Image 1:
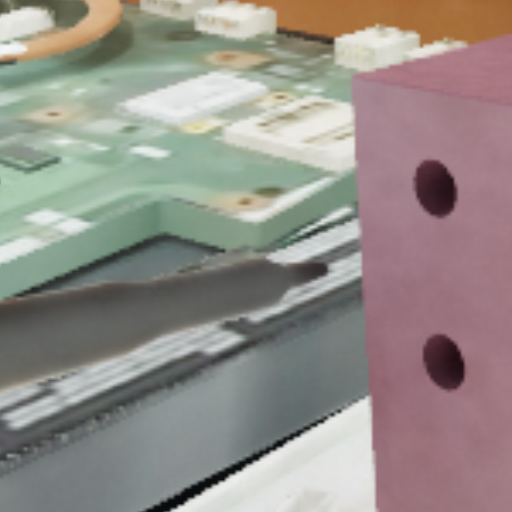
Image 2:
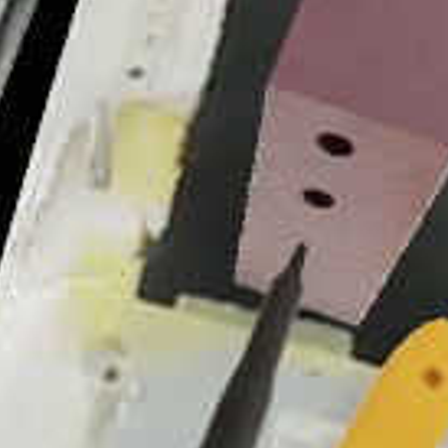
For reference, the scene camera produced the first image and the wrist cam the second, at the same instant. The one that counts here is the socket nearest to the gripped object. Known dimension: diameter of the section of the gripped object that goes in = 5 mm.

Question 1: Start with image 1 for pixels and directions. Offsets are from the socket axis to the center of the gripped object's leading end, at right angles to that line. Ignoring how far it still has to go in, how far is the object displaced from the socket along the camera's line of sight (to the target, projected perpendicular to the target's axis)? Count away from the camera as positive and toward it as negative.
+1.2 mm
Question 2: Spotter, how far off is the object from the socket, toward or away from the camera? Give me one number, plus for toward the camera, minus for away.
-1.2 mm
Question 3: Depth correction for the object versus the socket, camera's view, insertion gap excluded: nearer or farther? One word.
nearer
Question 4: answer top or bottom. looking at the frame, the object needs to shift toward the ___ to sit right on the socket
top
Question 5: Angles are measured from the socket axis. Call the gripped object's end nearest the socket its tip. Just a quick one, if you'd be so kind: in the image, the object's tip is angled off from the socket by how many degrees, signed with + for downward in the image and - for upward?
+4°
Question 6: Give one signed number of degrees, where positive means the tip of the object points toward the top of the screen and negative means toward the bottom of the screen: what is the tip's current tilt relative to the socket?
-4
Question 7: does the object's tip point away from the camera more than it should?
yes
